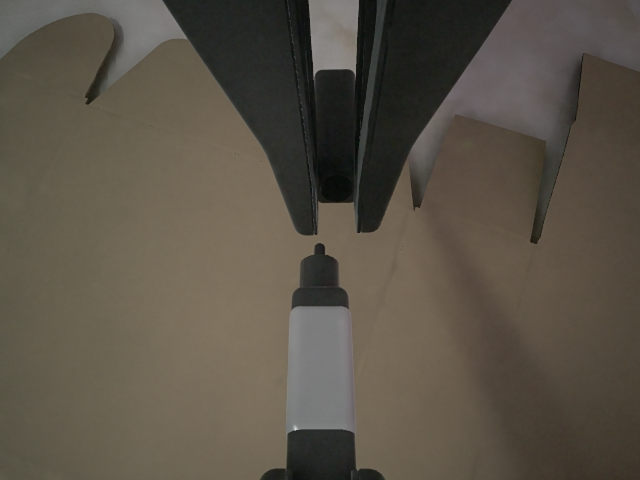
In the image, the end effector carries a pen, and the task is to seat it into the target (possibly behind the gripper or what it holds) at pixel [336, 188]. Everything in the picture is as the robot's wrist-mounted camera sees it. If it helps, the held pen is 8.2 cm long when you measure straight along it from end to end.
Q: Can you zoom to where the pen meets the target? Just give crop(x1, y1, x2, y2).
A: crop(160, 110, 440, 390)
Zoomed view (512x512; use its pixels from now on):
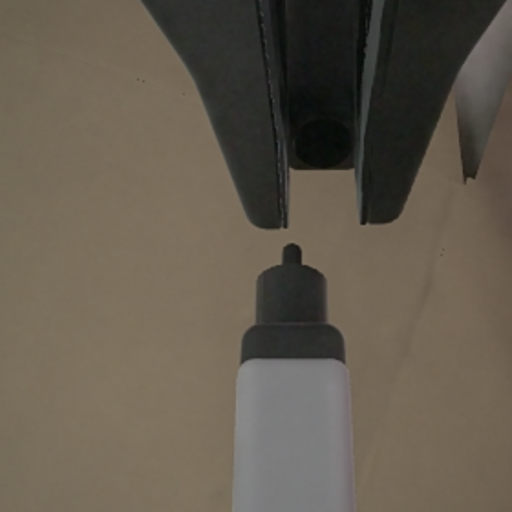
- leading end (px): (291, 245)
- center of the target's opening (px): (323, 143)
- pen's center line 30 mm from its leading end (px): (292, 444)
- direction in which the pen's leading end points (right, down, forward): [-0.01, -0.77, 0.64]
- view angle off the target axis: 52 degrees
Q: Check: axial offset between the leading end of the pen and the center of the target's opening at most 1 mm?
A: no
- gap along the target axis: 20.2 mm
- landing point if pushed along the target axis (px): (291, 128)
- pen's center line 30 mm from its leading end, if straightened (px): (291, 457)
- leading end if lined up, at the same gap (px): (325, 259)
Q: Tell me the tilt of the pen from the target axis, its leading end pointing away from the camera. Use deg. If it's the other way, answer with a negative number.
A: 7
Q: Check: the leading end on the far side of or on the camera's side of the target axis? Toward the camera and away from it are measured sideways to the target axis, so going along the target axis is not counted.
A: camera's side
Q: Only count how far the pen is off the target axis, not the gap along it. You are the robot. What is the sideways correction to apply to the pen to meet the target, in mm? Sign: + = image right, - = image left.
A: +4.6 mm
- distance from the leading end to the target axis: 5.9 mm
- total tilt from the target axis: 7 degrees
